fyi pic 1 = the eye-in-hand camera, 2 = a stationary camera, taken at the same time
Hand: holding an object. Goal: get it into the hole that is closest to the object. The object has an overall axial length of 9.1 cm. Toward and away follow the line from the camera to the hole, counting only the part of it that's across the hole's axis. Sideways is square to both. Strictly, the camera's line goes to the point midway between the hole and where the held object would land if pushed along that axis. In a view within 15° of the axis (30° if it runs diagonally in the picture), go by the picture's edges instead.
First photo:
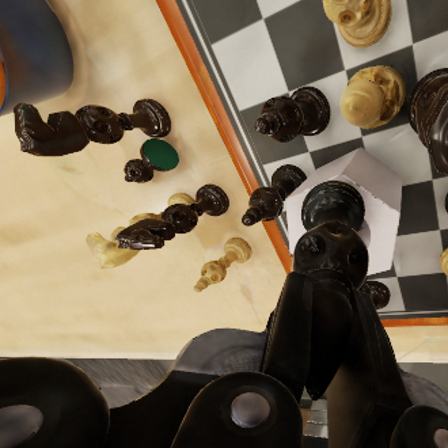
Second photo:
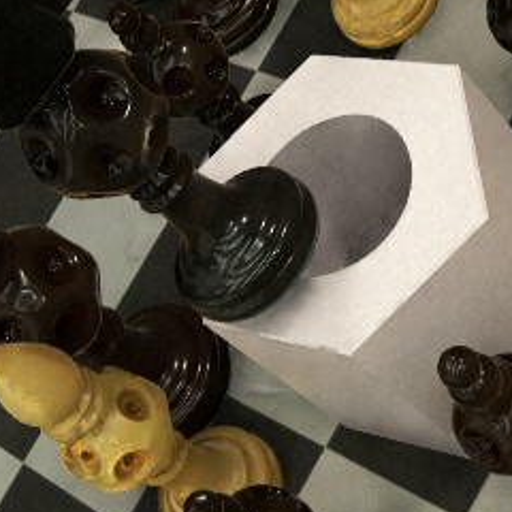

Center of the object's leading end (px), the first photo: [334, 210]
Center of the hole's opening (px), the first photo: [339, 235]
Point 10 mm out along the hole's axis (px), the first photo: [335, 245]
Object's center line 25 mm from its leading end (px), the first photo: [332, 233]
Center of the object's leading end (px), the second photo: [257, 253]
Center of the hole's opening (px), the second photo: [328, 194]
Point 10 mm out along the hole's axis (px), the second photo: [302, 170]
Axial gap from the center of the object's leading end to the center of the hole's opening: 4.9 mm
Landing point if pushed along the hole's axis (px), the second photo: [270, 264]
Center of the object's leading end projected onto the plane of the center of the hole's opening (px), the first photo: [336, 206]

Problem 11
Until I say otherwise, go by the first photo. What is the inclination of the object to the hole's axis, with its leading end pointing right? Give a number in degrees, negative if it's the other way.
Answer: -10

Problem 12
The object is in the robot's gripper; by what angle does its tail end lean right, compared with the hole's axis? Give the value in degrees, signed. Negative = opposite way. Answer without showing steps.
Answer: 10

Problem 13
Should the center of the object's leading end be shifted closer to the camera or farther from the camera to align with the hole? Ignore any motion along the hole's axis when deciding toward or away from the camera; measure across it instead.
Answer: Farther

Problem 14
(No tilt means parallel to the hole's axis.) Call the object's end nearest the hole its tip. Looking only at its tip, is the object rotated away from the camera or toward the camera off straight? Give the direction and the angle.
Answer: Away from the camera, 7°

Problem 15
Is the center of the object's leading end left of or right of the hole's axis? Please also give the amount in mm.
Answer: 8.5 mm left

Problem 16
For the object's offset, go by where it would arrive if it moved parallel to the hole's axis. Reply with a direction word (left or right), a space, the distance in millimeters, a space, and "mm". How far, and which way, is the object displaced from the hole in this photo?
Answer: left 8.5 mm
